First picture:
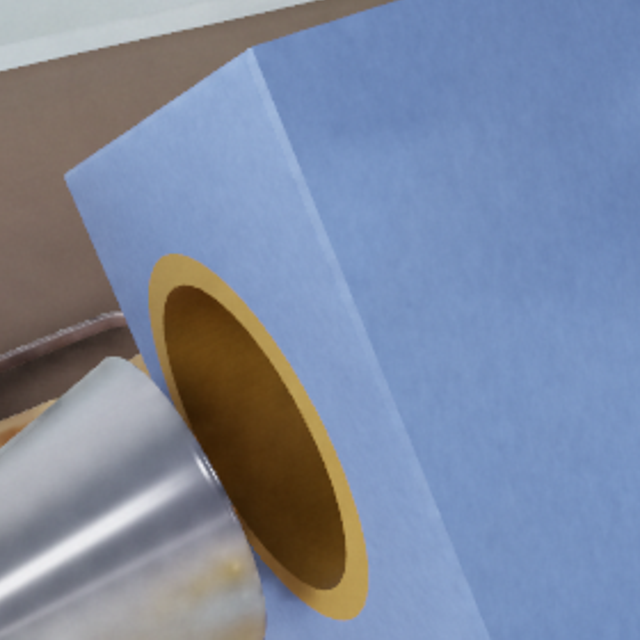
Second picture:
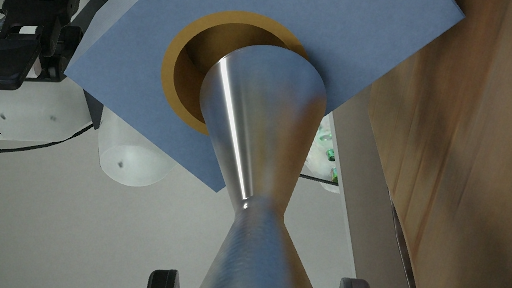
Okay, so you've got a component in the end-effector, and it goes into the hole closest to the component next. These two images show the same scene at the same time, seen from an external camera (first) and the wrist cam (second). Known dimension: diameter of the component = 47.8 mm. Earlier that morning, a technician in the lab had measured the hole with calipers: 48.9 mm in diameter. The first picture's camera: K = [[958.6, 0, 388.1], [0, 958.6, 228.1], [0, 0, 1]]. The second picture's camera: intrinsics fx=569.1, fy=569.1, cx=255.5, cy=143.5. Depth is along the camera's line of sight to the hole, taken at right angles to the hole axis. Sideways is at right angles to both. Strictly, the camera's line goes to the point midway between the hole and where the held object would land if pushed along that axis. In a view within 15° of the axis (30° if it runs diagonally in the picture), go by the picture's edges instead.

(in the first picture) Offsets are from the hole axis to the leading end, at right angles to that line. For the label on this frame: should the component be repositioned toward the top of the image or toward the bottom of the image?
Top
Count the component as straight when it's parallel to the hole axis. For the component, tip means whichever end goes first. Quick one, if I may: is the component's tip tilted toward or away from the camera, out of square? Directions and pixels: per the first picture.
Away
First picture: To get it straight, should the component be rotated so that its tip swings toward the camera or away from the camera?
Toward the camera
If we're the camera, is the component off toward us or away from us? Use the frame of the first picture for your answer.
away from us
